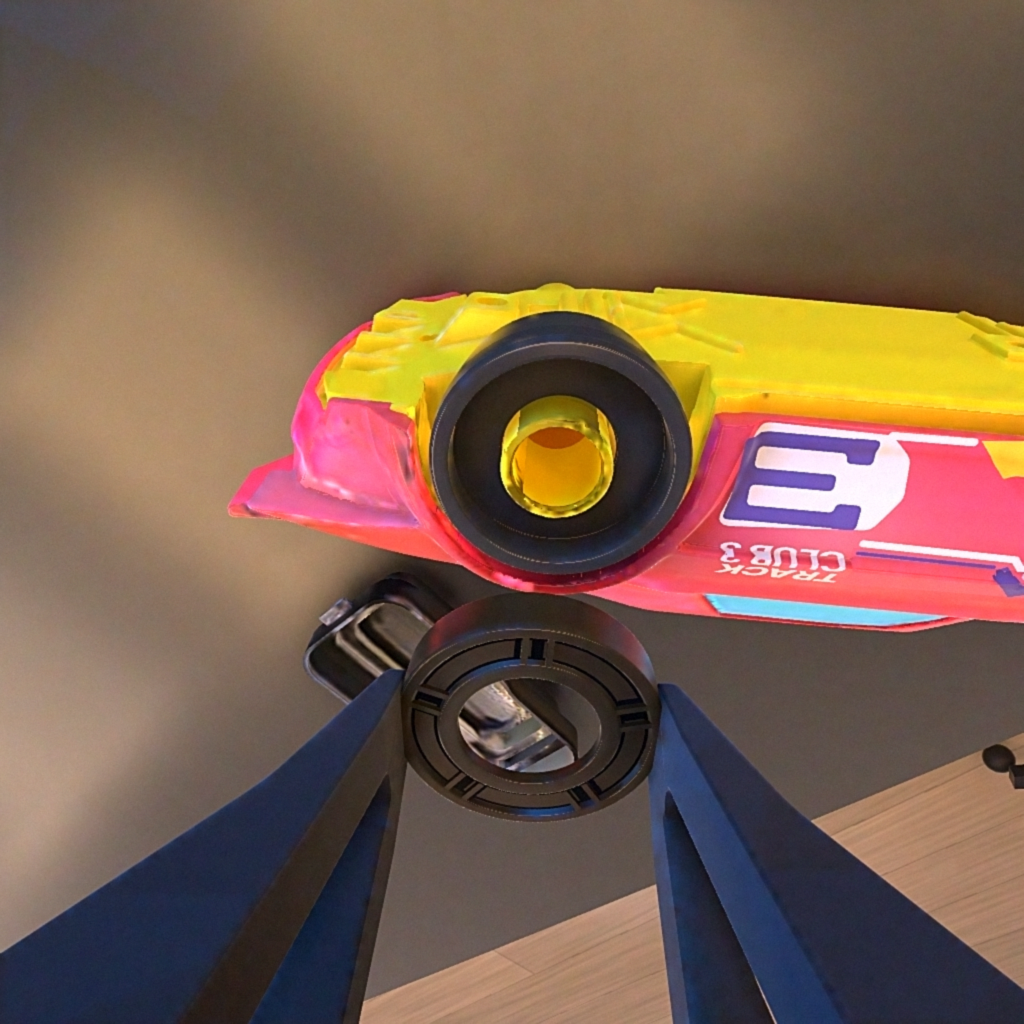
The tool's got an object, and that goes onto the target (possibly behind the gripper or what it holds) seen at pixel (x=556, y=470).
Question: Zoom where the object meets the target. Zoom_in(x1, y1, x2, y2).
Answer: zoom_in(270, 300, 780, 810)
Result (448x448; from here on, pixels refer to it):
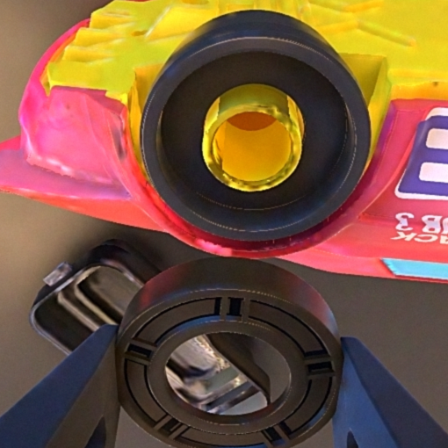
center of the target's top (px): (251, 149)
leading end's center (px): (228, 344)
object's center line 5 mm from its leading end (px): (227, 365)
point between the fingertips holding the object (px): (228, 358)
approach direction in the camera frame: [0.05, -0.50, 0.86]
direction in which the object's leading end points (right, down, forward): [0.05, -0.49, 0.87]
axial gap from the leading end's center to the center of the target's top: 31.6 mm
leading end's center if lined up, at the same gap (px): (252, 239)
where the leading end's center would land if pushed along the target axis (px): (232, 241)
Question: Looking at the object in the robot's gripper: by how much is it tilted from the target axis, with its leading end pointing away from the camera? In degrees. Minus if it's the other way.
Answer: 1
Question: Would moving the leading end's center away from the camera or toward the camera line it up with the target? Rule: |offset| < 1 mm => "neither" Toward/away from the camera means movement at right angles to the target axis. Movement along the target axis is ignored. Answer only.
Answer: toward
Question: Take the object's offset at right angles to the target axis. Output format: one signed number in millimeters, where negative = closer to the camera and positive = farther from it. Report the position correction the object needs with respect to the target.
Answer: -22.6
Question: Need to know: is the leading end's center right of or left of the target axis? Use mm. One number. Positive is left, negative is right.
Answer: 3.7
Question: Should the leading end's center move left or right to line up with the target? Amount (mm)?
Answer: right, 3.7 mm
